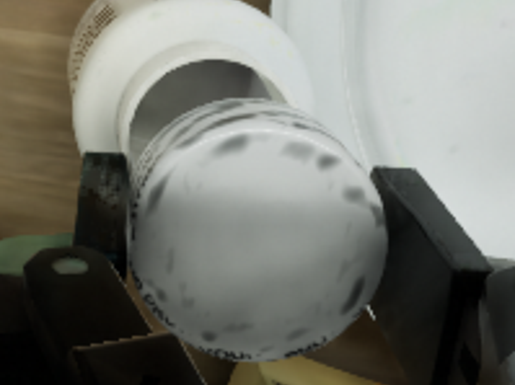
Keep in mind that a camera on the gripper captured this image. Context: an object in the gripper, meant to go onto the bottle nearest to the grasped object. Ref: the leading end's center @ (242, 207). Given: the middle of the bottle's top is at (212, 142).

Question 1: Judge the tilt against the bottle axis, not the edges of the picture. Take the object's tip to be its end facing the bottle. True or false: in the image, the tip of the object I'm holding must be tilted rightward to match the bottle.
False

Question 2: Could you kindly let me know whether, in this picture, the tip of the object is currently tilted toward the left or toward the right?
The tip is tilted toward the right.

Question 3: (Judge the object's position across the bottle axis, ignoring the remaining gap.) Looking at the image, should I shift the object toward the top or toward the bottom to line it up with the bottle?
Shift it toward the top of the image.

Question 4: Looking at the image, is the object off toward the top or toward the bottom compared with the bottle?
It's off toward the bottom of the image.

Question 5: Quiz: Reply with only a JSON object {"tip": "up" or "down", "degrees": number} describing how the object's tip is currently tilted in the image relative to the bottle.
{"tip": "up", "degrees": 2}

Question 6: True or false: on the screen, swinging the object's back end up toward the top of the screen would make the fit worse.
False

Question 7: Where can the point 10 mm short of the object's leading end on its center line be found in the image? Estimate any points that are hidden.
(251, 229)

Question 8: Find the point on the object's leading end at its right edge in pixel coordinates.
(360, 209)

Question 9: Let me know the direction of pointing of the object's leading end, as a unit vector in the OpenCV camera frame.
[0.05, -0.23, 0.97]

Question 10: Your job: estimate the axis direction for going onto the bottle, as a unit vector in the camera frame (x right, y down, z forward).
[0.00, -0.19, 0.98]

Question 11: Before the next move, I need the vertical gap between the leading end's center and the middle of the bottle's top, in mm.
5.4 mm

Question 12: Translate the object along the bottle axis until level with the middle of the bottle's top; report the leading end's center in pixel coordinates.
(236, 198)

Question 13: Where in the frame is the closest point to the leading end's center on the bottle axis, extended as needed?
(217, 149)

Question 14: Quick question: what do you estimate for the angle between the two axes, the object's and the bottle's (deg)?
4°
